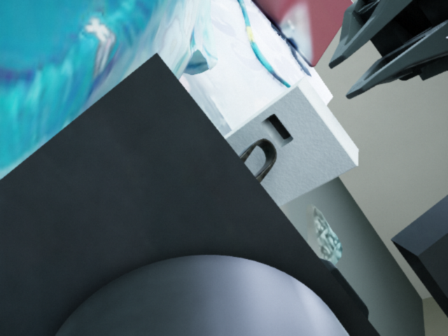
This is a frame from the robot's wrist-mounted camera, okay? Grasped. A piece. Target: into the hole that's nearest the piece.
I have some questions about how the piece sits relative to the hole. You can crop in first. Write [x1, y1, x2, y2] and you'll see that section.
[240, 90, 340, 190]
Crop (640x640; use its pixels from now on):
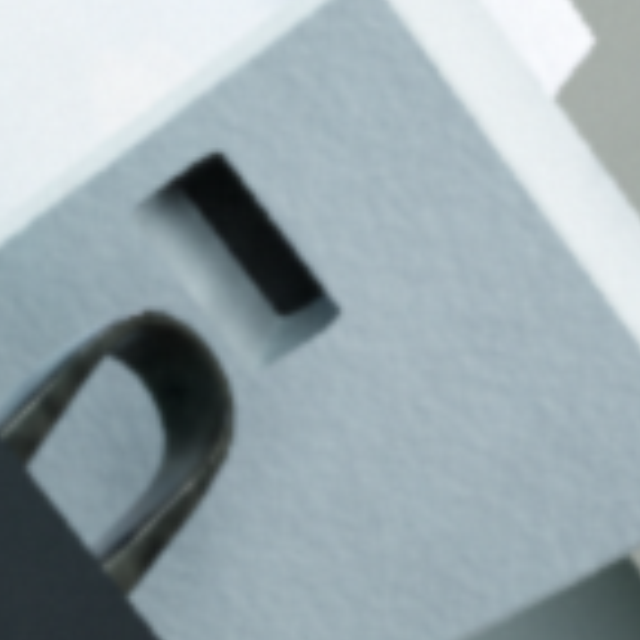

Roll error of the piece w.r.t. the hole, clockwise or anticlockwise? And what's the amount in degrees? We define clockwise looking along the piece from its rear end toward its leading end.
Clockwise, 2°

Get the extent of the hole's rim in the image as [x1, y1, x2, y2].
[127, 146, 345, 376]

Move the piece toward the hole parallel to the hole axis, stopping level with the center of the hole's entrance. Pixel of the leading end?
(237, 271)

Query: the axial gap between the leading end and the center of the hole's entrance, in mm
24.3 mm

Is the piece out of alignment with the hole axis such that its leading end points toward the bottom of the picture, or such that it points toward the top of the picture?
Up

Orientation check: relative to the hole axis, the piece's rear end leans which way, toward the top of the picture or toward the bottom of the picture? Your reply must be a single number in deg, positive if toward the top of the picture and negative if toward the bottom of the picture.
-14

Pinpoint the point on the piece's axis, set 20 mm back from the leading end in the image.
(73, 486)

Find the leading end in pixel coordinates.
(180, 360)

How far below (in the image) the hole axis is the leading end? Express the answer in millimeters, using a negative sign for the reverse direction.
0.8

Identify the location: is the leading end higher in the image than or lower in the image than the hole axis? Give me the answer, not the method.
Lower

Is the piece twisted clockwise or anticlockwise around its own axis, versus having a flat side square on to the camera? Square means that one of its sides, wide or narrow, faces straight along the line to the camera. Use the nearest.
Clockwise

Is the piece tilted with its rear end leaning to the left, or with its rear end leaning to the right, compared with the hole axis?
Left

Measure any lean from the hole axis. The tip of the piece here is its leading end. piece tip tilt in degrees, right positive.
13

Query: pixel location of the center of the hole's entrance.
(235, 263)

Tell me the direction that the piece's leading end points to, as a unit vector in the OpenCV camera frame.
[0.54, -0.57, 0.62]
